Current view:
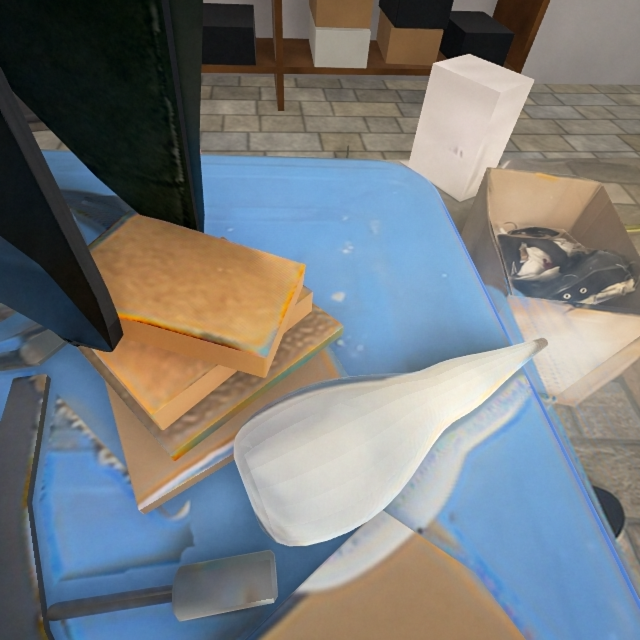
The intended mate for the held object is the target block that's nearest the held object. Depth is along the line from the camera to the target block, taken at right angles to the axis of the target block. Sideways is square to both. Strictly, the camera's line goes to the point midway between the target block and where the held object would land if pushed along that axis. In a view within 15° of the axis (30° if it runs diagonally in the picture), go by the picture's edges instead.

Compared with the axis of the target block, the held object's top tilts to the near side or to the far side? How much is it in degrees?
2 degrees to the far side
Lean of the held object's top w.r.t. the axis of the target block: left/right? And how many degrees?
6 degrees right
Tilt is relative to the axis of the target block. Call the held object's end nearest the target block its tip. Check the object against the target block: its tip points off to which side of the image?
Left
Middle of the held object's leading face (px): (188, 298)
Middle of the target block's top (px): (203, 309)
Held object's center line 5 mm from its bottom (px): (186, 284)
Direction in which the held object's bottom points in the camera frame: [-0.14, 0.67, 0.73]
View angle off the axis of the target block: 42 degrees
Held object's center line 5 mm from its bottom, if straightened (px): (184, 285)
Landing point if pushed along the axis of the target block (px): (192, 312)
